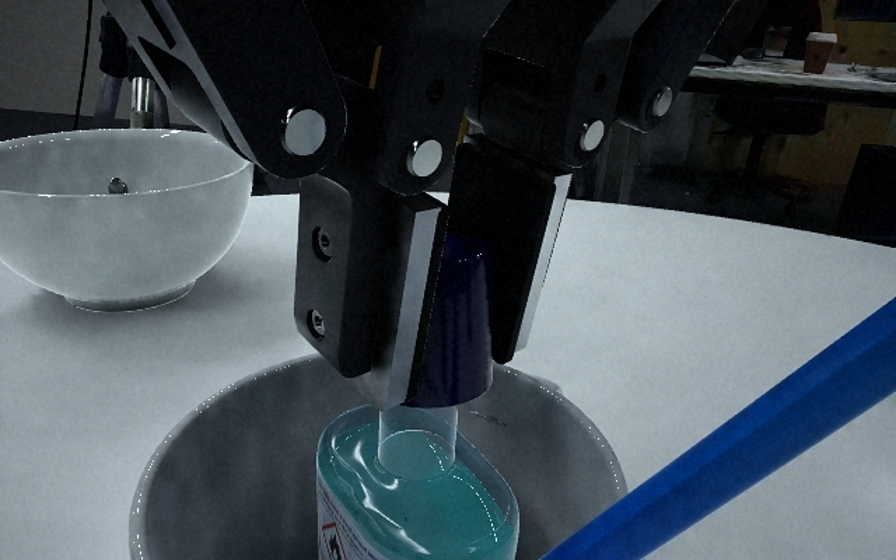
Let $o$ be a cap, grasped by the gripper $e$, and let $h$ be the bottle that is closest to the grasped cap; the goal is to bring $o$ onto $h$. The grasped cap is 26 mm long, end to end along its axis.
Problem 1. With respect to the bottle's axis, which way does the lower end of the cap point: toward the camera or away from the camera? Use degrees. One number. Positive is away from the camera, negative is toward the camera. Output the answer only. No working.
-7.0

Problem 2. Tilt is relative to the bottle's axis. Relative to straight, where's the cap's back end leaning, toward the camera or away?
It's leaning away from the camera.

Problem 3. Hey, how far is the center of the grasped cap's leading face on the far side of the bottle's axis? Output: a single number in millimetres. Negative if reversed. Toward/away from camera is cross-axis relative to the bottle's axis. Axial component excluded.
-0.1

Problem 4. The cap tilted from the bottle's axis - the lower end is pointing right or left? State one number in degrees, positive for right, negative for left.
5.4
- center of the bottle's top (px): [418, 453]
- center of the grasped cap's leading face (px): [433, 381]
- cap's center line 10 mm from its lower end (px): [430, 331]
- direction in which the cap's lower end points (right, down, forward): [0.03, 0.96, 0.29]
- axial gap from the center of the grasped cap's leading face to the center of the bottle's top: 17.1 mm
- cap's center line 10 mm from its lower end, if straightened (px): [435, 334]
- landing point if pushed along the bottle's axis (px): [428, 454]
